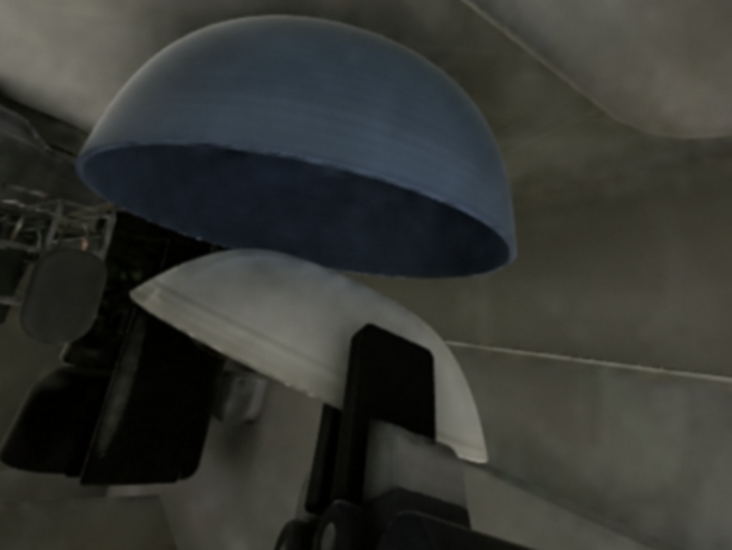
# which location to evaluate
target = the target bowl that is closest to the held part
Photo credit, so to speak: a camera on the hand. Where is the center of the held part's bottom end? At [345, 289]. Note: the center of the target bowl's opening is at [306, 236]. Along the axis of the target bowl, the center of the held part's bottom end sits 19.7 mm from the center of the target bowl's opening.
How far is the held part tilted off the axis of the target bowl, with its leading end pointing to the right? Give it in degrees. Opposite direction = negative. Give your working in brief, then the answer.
Leading end at [345, 289]
30 mm back along its center line: [312, 360]
If it were straight, that would be at [331, 366]
The difference has a component of 19.7 px to the left
At about 2.59 px/mm, that's 19.7 / 2.59 = 7.6 mm
Its rear end leans asin(7.6 / 30) = 15° that way, so its leading end points to the right
So: 15

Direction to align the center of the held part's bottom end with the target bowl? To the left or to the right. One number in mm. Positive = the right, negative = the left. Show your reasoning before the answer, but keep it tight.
Leading end at [345, 289], target bowl at [306, 236]
Gap along the axis ≈ 19.7 mm
Pushed straight in, it lands at [353, 243]
Its miss has a component of 47.4 px to the right
Scale that way ≈ 2.36 px/mm
Offset = 47.4 / 2.36 = 20.1 mm
So: -20.1

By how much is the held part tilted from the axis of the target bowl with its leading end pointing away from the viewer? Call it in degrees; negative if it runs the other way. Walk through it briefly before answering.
If it were straight, the held part would be seen about 84° from end-on
It's seen about 82° from end-on
Its rear end leans 84 - 82 = 2° toward the viewer, so its leading end points away from the viewer
So: 2
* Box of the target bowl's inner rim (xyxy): [83, 145, 509, 277]
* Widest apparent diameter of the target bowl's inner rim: 434 px
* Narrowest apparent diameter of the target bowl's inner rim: 100 px
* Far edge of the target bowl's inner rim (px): [308, 265]
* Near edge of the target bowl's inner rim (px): [300, 160]
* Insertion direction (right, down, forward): [0.16, -0.95, 0.27]
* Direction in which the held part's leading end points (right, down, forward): [0.40, -0.86, 0.31]
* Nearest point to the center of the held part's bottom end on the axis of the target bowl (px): [296, 282]
